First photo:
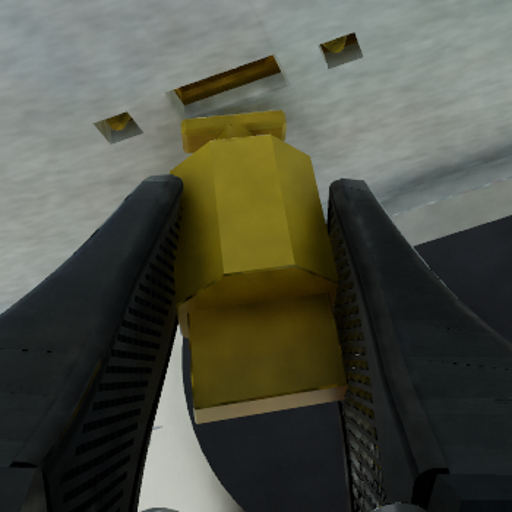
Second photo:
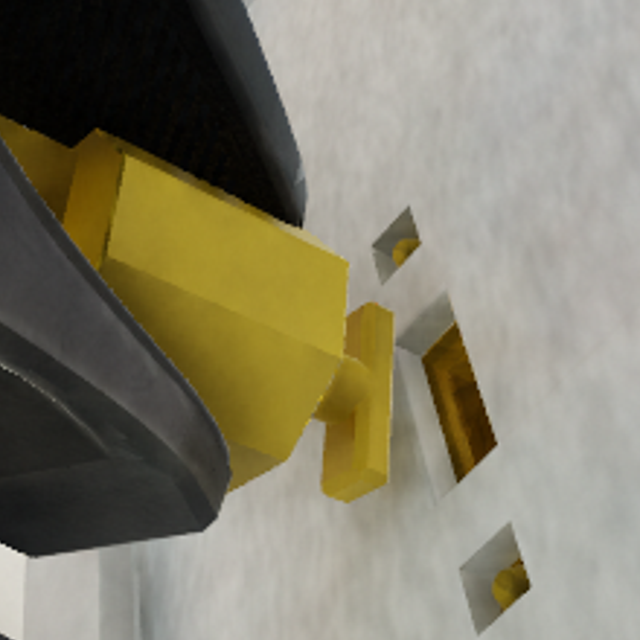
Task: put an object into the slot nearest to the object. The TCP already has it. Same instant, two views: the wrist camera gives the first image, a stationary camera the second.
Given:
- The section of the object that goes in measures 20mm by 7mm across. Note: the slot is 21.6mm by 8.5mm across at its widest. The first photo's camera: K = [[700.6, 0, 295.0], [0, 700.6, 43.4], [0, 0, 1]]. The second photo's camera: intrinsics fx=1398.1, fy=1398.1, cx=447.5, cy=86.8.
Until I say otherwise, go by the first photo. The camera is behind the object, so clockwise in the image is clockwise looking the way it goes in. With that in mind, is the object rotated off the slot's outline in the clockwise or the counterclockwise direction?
It's rotated off in the clockwise direction.
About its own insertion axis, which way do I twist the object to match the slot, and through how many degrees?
Counterclockwise, through 20 degrees.
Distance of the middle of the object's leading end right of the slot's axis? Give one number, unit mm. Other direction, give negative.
0
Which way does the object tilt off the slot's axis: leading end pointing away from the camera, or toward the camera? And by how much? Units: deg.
1° toward
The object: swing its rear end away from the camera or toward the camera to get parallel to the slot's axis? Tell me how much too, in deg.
1° toward
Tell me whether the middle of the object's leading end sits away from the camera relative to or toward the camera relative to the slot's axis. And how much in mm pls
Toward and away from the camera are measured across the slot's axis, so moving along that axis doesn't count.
6 mm away
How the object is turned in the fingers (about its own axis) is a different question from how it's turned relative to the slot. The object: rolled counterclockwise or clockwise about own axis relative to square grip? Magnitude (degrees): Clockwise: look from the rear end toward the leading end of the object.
0°
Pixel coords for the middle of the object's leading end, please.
(232, 122)
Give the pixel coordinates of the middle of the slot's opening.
(228, 90)
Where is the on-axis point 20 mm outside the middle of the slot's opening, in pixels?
(239, 174)
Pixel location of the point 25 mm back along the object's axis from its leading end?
(248, 234)
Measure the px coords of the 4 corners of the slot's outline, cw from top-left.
(166, 94), (273, 57), (287, 86), (185, 121)
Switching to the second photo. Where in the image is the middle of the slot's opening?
(437, 389)
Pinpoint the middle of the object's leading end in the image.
(376, 406)
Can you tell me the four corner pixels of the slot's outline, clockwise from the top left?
(442, 290), (492, 442), (432, 500), (390, 344)
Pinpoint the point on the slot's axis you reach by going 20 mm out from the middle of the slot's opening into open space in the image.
(280, 316)
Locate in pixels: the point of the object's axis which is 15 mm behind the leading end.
(256, 355)
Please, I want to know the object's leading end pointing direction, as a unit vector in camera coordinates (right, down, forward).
[0.75, 0.44, 0.50]
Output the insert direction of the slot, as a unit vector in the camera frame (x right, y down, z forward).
[0.74, 0.45, 0.50]
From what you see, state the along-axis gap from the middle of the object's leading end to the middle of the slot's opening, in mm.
3
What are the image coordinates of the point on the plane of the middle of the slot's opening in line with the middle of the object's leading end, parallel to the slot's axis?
(397, 415)
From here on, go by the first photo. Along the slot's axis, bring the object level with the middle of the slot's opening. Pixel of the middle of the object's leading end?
(231, 111)
